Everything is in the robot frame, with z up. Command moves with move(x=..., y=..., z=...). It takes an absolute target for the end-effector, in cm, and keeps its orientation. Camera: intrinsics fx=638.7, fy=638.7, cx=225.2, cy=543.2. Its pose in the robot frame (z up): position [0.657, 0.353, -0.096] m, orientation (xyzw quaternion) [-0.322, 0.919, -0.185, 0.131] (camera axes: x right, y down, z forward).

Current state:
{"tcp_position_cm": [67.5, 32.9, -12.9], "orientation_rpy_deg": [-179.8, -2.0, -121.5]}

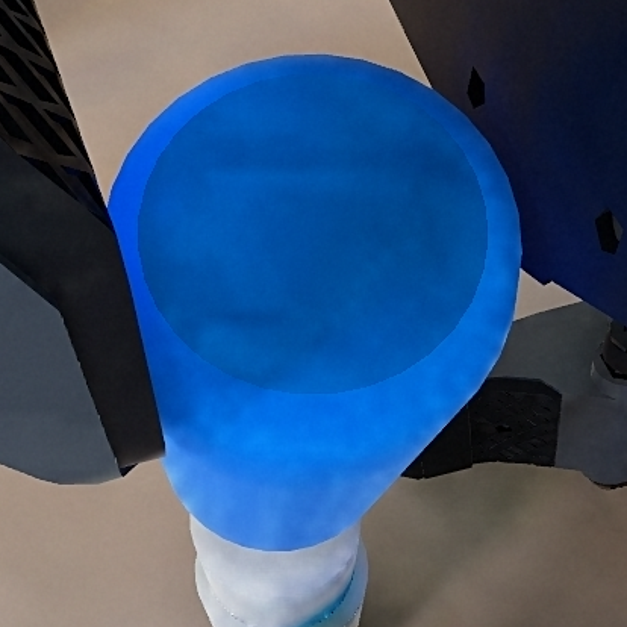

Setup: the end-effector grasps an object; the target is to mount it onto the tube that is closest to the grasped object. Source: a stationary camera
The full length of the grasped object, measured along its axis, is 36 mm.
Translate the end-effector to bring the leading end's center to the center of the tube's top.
move(x=67.5, y=33.1, z=-14.3)
